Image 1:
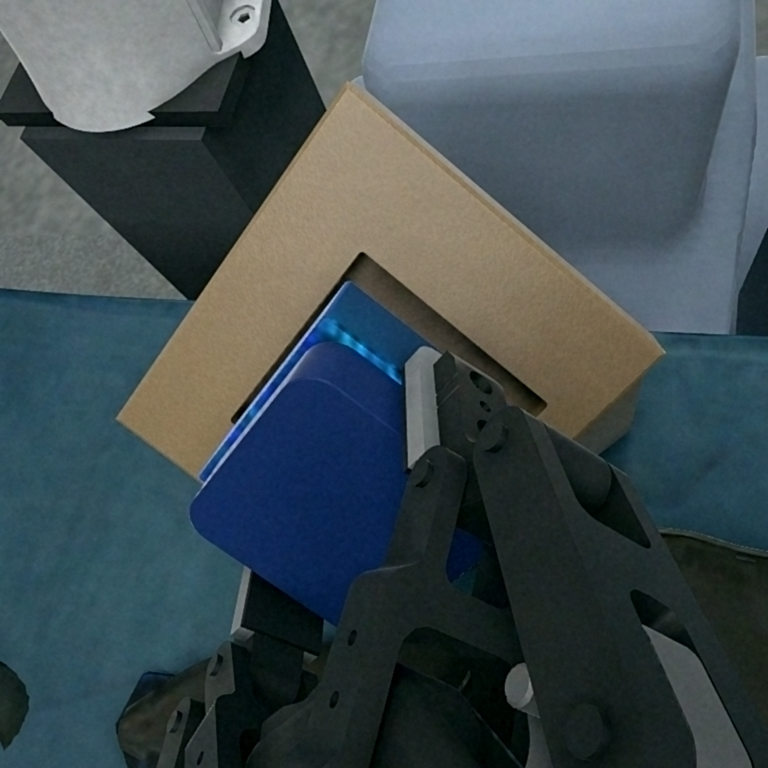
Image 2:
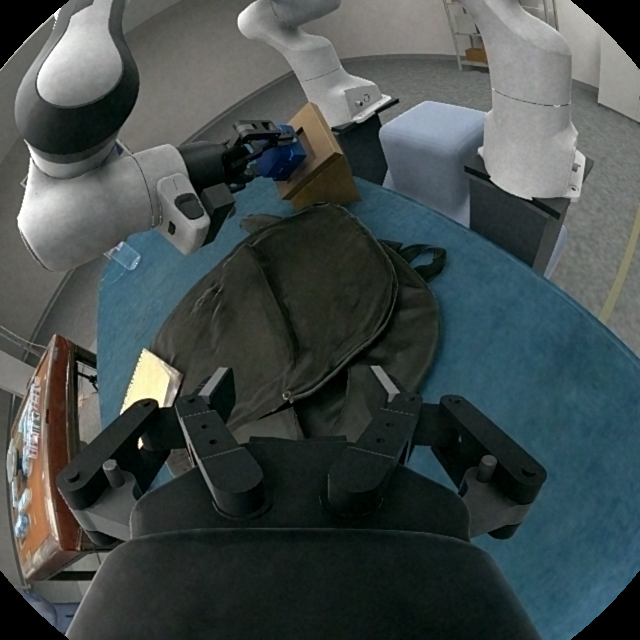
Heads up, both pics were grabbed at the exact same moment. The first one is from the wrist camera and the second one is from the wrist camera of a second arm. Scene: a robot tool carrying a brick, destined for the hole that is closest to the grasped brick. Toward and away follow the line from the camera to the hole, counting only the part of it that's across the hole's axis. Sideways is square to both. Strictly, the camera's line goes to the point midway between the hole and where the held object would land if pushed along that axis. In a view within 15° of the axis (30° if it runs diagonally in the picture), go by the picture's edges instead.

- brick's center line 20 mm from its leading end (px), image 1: (359, 470)
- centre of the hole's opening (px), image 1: (382, 412)
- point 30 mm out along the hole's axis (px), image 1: (364, 458)
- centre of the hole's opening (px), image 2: (294, 154)

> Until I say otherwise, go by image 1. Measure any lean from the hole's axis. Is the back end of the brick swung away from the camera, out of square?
Yes

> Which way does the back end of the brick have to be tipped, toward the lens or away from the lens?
Toward the lens
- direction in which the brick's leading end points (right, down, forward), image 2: [0.74, -0.30, 0.60]
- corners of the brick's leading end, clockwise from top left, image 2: (292, 125), (307, 155), (286, 181), (273, 151)
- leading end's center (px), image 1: (375, 428)
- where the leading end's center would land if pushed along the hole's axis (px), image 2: (294, 154)

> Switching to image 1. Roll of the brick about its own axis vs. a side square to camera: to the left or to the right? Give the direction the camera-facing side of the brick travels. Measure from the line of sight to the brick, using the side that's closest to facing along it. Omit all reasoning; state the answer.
right
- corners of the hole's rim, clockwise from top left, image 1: (361, 249), (549, 404), (400, 551), (229, 420)
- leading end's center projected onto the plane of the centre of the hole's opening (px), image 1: (382, 412)
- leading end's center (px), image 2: (289, 153)
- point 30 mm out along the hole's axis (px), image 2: (279, 151)

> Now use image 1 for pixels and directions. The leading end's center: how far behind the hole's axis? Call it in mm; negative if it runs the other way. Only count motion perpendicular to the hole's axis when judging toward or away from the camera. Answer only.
0
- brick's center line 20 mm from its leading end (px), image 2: (278, 152)
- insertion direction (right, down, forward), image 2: [0.67, -0.21, 0.71]
